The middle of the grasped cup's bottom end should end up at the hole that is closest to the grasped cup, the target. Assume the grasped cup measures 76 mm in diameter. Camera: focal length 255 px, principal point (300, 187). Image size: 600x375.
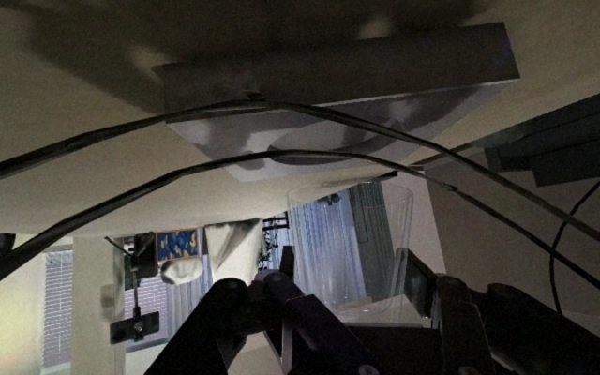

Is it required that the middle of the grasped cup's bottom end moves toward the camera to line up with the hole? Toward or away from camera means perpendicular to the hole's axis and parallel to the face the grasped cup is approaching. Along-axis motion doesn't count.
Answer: yes

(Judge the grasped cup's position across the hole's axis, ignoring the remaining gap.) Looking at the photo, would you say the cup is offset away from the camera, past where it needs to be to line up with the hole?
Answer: Yes

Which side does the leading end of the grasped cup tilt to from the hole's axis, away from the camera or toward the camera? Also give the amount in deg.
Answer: away, 6°

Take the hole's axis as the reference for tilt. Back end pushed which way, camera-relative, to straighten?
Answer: Away from the camera.

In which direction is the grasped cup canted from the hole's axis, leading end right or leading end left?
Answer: right

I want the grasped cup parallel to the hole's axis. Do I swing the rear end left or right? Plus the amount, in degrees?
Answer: right, 9°
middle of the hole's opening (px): (333, 146)
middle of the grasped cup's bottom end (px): (346, 197)
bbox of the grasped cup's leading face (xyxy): [286, 180, 413, 207]
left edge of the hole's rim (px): (269, 158)
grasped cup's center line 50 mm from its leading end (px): (347, 282)
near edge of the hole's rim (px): (328, 120)
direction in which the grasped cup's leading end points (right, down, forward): [0.04, -0.97, 0.24]

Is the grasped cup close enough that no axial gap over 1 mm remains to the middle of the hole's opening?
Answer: no
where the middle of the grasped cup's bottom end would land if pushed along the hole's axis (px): (339, 152)
